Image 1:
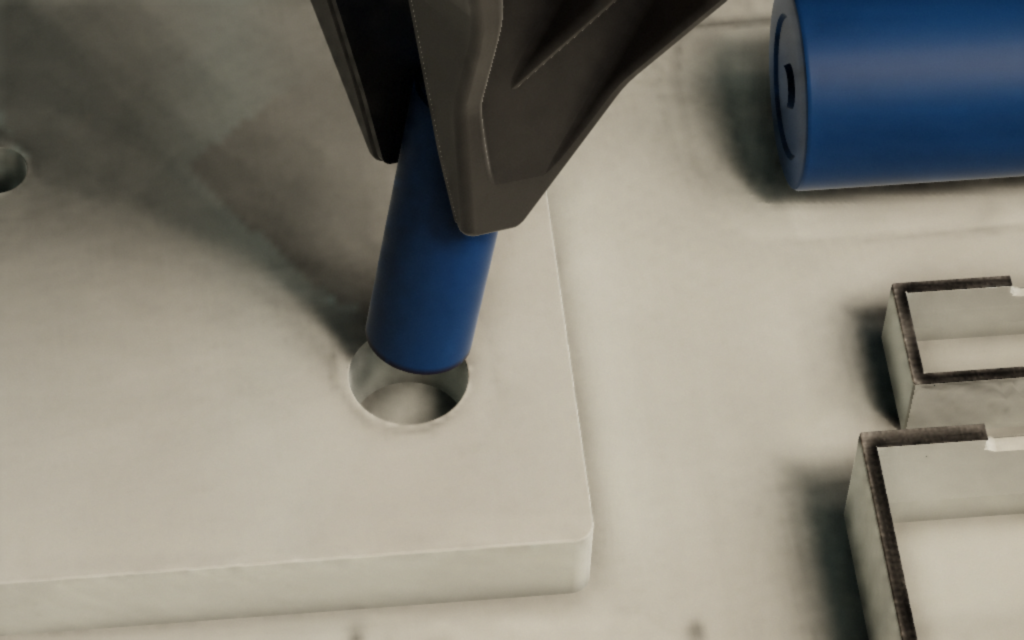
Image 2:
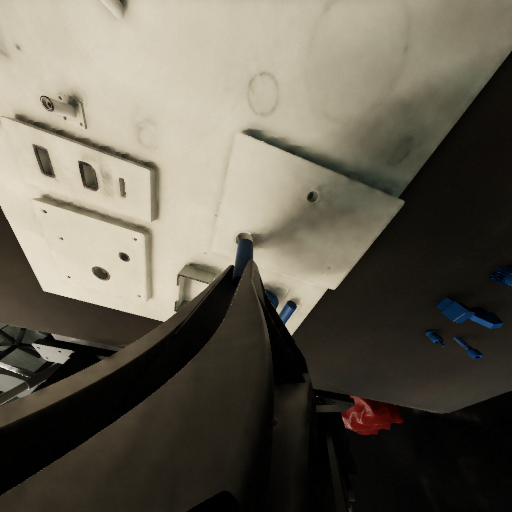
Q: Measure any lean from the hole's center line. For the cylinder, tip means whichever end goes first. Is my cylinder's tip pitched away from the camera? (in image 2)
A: No.
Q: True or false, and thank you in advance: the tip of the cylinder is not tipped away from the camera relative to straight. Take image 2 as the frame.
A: True
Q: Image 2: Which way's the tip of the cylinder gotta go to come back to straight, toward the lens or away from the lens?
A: Away
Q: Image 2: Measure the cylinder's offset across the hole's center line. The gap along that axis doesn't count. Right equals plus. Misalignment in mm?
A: 2.7 mm
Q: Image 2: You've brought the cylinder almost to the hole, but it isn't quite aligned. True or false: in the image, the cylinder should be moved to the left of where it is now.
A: True
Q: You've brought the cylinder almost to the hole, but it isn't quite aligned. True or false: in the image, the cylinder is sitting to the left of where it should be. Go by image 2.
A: False
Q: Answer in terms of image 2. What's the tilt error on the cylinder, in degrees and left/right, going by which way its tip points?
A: 6° left
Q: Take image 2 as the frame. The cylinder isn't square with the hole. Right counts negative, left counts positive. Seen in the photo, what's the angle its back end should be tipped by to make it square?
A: 6°
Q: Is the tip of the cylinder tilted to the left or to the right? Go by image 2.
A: The tip is tilted to the left.
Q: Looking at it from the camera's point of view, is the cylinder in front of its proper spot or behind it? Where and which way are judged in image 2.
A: behind
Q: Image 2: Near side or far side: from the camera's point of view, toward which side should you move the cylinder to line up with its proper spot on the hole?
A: Near side
